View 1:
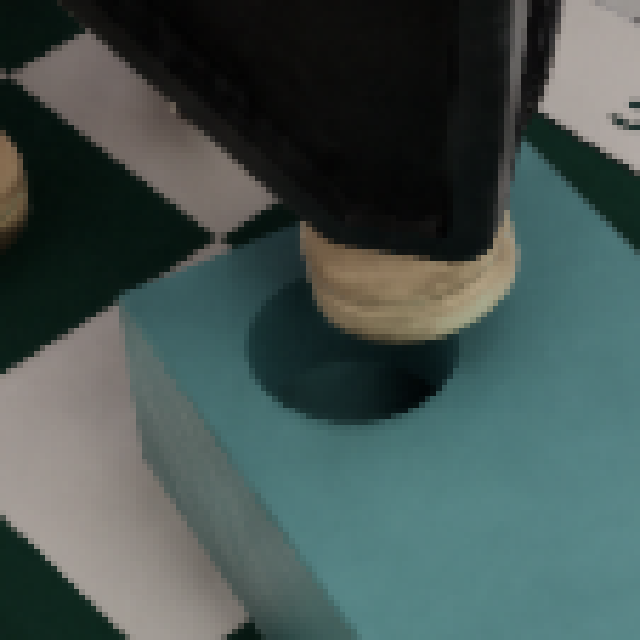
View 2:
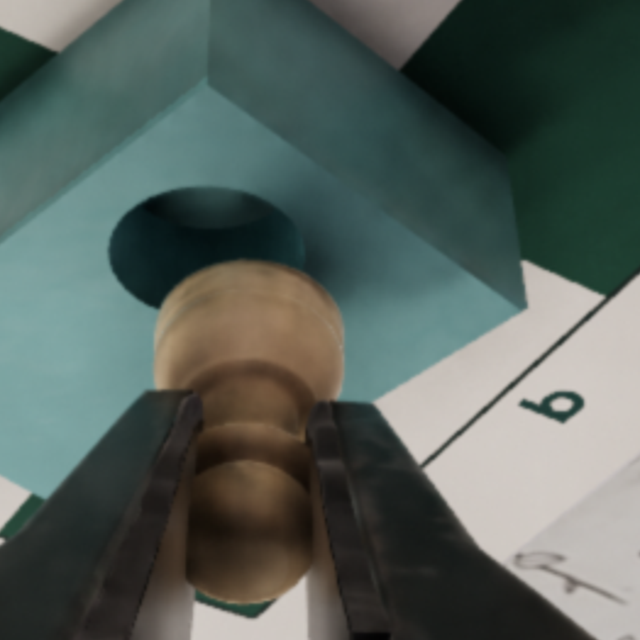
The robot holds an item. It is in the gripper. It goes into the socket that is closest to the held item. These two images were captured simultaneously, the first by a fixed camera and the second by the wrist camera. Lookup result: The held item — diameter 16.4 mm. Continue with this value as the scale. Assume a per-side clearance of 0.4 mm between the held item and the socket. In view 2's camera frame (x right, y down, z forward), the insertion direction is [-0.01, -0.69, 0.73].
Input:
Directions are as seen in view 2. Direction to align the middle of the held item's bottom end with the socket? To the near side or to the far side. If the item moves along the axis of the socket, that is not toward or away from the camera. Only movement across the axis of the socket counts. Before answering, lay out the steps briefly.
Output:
View 2: leading end at (249, 332), socket at (206, 255)
View 1: leading end at (415, 272), socket at (352, 342)
Let g be the gap along the axis, d the offset away from view 2's camera, and s the offset to the right in view 2
s ≈ 3.9 mm
In view 2 it looks 6.6 mm out along the axis: 0.73 g + 0.68 d - 0.01 s = 6.6
In view 1 it looks 5.1 mm across the axis (right is positive): 0.95 d + 0.31 s = 5.1
Solving: g = 5.3 mm, d = 4.1 mm
Answer: near side
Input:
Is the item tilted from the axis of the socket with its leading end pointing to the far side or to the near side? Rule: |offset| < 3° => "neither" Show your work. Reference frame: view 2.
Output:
Leading end at (249, 332)
20 mm back along its center line: (244, 496)
If it were straight, that would be at (248, 526)
The difference has a component of 26.1 px to the near side
At about 7.4 px/mm, that's 26.1 / 7.4 = 3.5 mm
Its tail end leans asin(3.5 / 20) = 10° that way, so its leading end points to the far side
Answer: far side
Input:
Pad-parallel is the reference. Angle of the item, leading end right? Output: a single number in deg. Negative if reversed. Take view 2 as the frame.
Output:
0
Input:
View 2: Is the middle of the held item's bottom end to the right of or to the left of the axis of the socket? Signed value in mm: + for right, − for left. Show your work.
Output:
Leading end at (249, 332), socket at (206, 255)
Gap along the axis ≈ 5.3 mm
Pushed straight in, it lands at (250, 286)
Its miss has a component of 43.9 px right
Scale that way ≈ 11.33 px/mm
Offset = 43.9 / 11.33 = 3.9 mm
Answer: 3.9
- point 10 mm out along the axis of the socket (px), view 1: (350, 251)
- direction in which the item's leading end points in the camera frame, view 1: [0.16, 0.74, 0.65]
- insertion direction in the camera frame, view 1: [-0.01, 0.74, 0.68]
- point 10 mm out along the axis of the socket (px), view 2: (203, 343)
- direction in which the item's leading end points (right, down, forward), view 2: [0.00, -0.55, 0.84]
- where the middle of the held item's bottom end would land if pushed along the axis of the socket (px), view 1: (414, 318)
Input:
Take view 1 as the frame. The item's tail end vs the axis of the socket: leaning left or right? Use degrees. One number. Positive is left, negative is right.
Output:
10
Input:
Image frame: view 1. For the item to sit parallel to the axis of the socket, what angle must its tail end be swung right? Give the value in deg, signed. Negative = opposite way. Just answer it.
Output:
10
